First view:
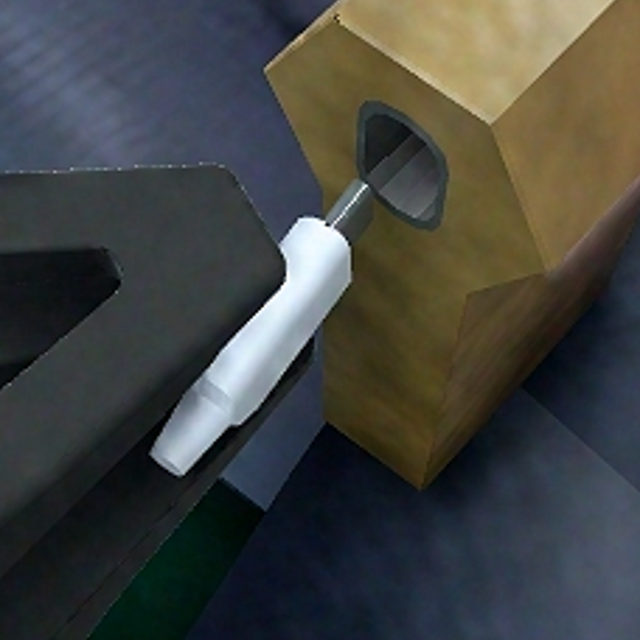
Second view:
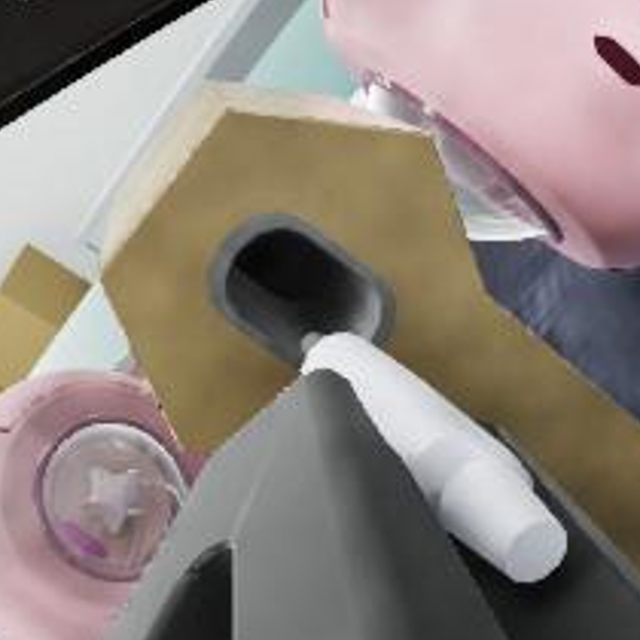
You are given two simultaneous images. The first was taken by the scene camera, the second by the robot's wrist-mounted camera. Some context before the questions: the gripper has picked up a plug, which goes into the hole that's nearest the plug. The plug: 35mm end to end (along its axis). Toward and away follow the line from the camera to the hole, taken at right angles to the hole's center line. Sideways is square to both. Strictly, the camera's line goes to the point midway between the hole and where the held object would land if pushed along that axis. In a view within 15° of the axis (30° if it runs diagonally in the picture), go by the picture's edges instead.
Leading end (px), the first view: (362, 201)
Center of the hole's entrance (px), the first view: (400, 168)
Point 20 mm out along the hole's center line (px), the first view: (268, 299)
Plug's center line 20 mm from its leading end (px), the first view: (252, 349)
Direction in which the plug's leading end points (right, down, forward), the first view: [0.57, -0.77, 0.29]
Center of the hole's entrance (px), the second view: (304, 299)
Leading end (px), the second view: (338, 362)
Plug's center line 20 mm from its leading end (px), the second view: (430, 451)
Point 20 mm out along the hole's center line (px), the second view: (349, 385)
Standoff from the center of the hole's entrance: 2.9 mm
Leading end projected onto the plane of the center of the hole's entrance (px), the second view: (332, 350)
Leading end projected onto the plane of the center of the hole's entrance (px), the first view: (380, 183)

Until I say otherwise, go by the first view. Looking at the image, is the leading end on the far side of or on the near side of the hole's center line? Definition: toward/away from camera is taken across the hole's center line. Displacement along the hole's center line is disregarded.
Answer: Far side

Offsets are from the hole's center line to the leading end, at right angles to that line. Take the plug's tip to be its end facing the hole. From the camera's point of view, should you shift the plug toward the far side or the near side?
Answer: The near side

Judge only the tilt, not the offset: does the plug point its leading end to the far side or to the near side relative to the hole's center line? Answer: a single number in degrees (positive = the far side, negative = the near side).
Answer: -2

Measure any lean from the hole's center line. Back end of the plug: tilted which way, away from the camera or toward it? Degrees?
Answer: Away from the camera, 2°

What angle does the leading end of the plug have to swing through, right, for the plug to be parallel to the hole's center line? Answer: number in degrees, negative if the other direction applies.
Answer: 8

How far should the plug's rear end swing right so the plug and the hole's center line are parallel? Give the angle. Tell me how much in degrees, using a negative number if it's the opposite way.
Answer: -8

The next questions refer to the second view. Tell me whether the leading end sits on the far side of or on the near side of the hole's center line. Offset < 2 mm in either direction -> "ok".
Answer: Far side

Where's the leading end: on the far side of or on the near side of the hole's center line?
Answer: Far side
